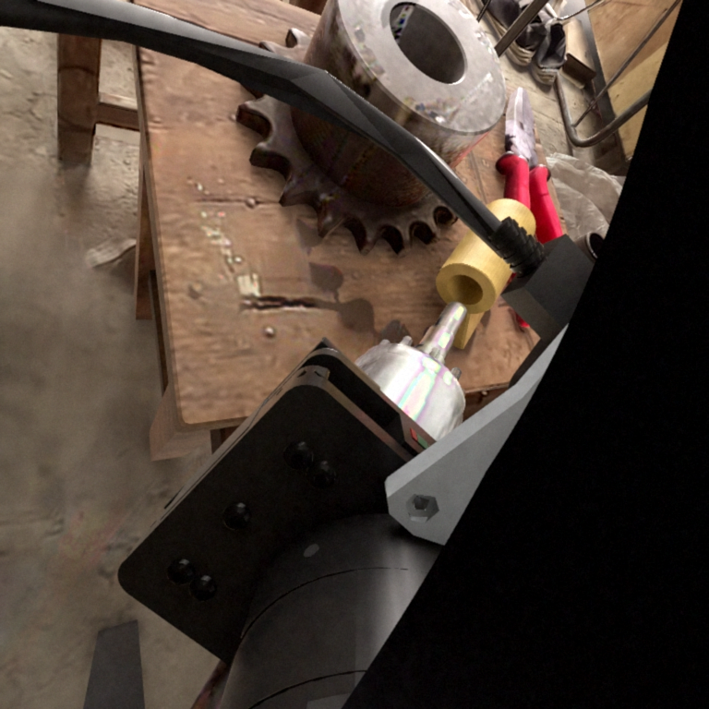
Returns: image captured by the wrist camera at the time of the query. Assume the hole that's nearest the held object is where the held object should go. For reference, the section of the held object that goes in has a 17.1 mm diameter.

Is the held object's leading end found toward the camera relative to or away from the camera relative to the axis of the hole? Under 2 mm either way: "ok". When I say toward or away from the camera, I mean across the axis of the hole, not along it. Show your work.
Leading end at [457, 309], hole at [464, 290]
Gap along the axis ≈ 5.7 mm
Pushed straight in, it lands at [461, 302]
Its miss has a component of 12.0 px away from the camera
Scale that way ≈ 1.37 px/mm
Offset = 12.0 / 1.37 = 8.8 mm
Final answer: Away
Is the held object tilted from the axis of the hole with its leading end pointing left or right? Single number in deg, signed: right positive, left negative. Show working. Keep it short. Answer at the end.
Leading end at [457, 309]
50 mm back along its center line: [417, 375]
If it were straight, that would be at [413, 377]
The difference has a component of 2.0 px right
At about 2.18 px/mm, that's 2.0 / 2.18 = 0.9 mm
Its back end leans asin(0.9 / 50) = 1° that way, so its leading end points left
Final answer: -1
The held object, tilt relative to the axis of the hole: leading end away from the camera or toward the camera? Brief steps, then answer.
If it were straight, the held object would be seen about 48° from end-on
It's seen about 45° from end-on
Its back end leans 48 - 45 = 3° toward the camera, so its leading end points away from the camera
Final answer: Away
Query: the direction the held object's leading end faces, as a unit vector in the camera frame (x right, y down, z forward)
[0.50, -0.67, 0.55]
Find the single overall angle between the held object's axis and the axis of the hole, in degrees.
4 degrees
